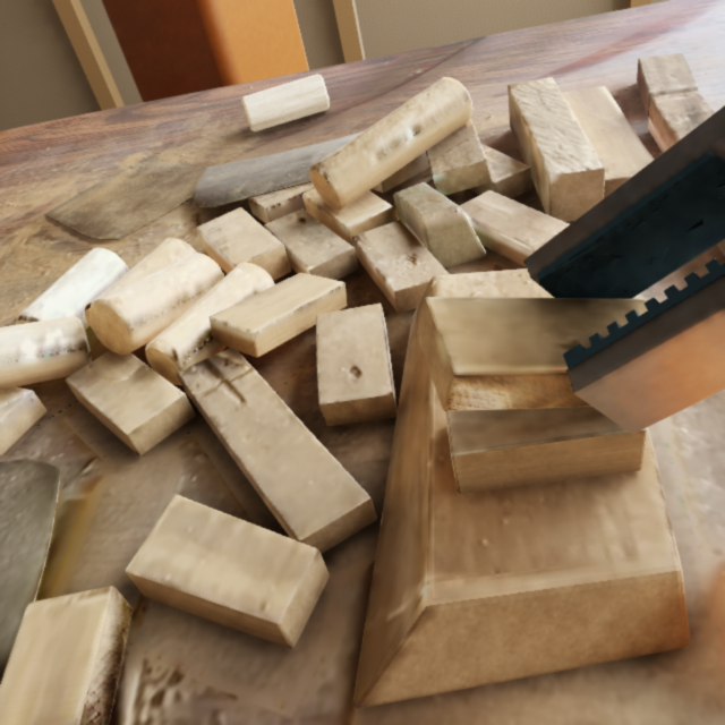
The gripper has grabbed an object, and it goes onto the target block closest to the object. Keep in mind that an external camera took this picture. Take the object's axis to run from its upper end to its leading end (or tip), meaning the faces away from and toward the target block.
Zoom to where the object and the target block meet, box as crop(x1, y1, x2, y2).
crop(350, 200, 700, 550)
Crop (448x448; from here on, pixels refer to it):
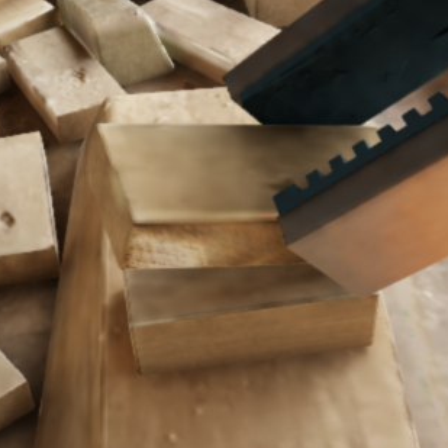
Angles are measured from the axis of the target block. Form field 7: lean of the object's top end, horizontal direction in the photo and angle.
Right, 17°
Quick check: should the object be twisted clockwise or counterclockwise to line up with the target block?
clockwise
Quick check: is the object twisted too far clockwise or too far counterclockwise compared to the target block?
counterclockwise
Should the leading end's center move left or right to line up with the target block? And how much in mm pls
left, 0.3 mm
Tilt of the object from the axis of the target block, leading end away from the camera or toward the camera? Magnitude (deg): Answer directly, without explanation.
away, 5°
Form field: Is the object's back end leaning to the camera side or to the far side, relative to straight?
The back end leans 5° to the camera side.
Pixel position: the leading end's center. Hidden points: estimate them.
x=239, y=217
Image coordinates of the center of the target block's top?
x=239, y=261
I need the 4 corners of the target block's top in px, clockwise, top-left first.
x=114, y=233, x=342, y=199, x=385, y=292, x=128, y=328
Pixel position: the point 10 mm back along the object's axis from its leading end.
x=256, y=179
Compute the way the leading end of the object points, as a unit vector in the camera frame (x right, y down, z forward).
[-0.10, 0.66, 0.75]
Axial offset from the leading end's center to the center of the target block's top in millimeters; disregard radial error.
10.6 mm
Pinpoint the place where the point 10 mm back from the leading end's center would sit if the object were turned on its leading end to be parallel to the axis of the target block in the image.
x=238, y=175
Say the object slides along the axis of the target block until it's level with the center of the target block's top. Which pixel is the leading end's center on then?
x=241, y=259
